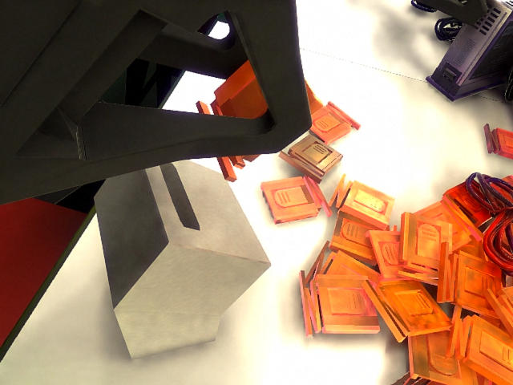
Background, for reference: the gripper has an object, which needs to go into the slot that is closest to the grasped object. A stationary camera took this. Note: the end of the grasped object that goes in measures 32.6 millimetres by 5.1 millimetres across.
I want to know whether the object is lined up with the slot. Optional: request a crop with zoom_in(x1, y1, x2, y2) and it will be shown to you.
zoom_in(100, 50, 340, 290)
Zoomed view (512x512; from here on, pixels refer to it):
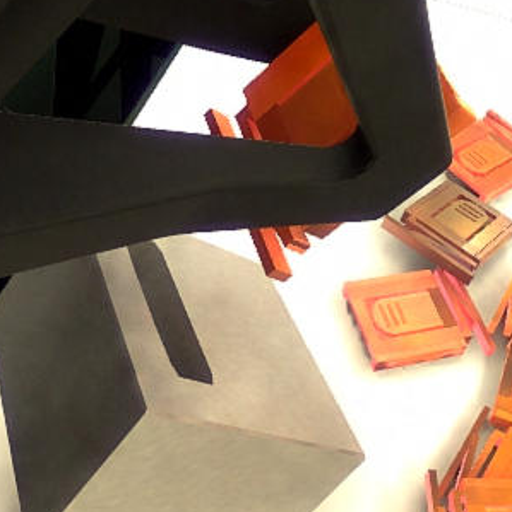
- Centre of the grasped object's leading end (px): (241, 194)
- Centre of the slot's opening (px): (165, 302)
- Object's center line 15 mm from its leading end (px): (312, 134)
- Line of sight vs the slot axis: 62 deg
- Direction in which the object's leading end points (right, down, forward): [-0.74, 0.54, 0.40]
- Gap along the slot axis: 23.5 mm
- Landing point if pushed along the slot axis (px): (157, 301)
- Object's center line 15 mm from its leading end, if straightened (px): (300, 119)
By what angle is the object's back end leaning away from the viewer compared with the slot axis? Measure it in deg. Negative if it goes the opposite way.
-6
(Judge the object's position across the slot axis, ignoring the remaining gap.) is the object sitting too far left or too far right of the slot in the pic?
too far left
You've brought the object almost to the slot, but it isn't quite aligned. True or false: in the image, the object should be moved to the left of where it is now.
False
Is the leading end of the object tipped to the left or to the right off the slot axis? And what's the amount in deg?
10 deg left
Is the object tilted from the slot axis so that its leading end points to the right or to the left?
Left
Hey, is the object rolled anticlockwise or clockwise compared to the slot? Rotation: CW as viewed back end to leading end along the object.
Anticlockwise
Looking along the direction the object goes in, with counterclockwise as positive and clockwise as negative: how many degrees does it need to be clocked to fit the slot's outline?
-8°
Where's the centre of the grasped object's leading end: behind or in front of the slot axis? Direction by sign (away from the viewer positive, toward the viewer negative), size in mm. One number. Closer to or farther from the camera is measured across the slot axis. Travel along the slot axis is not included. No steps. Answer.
-1.1
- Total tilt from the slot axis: 12 deg
